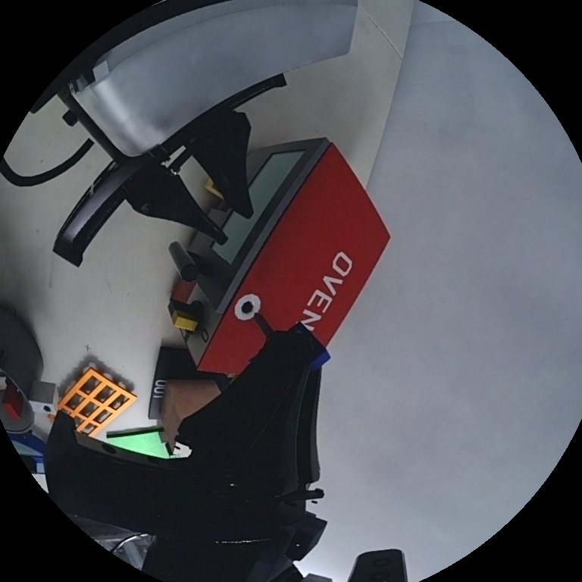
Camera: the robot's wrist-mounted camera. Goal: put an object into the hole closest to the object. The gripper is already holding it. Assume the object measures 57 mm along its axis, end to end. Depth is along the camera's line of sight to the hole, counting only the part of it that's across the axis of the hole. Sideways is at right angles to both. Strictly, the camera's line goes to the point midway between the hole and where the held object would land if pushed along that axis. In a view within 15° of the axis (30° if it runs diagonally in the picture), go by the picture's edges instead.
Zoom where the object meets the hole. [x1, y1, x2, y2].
[210, 260, 310, 360]
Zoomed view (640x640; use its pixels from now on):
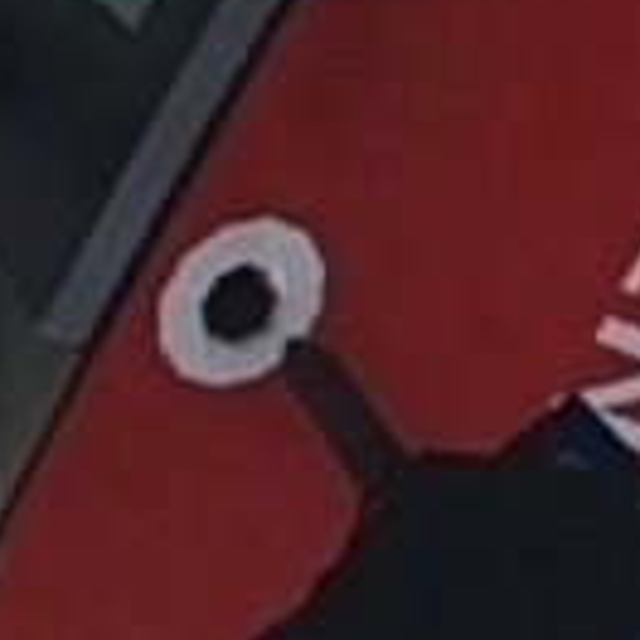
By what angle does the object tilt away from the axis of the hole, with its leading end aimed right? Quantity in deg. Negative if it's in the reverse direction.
6.9
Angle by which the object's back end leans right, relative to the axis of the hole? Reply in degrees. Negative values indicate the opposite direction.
-6.9
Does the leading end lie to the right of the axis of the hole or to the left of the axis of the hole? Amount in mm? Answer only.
Right, 0.8 mm
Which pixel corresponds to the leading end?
(292, 343)
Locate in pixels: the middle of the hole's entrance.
(243, 304)
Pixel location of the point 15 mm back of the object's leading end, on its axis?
(351, 429)
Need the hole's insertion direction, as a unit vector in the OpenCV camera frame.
[-0.60, -0.41, 0.69]
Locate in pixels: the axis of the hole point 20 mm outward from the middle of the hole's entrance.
(336, 399)
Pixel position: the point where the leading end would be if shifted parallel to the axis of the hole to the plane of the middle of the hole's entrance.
(246, 297)
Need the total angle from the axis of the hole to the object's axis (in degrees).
7.2°
